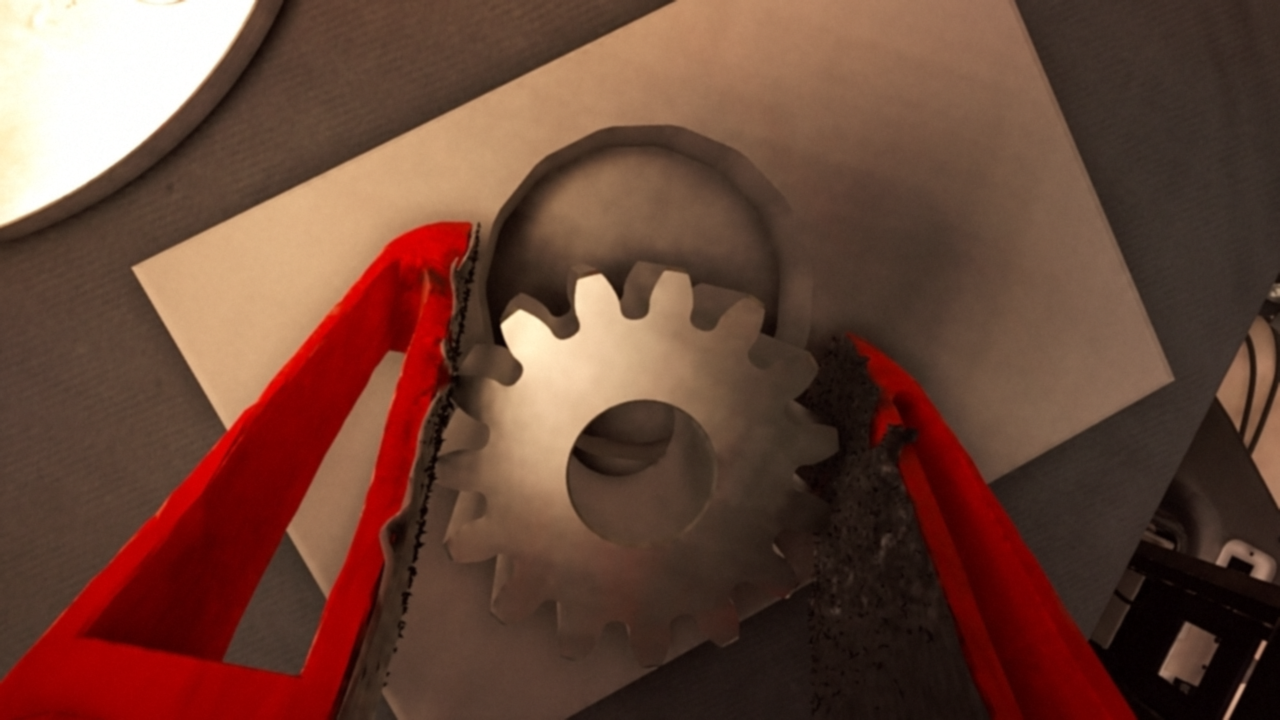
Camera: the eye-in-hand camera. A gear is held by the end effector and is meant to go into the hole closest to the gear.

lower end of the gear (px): [618, 421]
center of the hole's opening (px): [650, 295]
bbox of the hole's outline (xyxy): [479, 124, 812, 460]
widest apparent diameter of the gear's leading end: 318 px
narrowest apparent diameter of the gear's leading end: 308 px
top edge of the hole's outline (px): [650, 122]
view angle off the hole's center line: 8 deg
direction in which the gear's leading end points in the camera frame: [-0.12, -0.14, 0.98]
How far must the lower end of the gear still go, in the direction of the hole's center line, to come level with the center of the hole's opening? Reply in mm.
Can't tell exactly from nearly end-on: roughly 0 to 7 mm. A look from the side would settle it.
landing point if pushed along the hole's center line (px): [617, 419]
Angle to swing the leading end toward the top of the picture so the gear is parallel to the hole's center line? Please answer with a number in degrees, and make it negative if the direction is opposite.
-4
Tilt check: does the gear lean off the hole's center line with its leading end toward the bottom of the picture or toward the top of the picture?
up
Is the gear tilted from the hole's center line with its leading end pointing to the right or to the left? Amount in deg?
0 deg
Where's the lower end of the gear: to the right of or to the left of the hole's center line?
left
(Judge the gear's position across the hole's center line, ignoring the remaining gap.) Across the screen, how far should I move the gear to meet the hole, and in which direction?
4.4 mm to the right
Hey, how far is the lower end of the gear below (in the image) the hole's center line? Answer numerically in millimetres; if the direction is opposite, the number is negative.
16.6
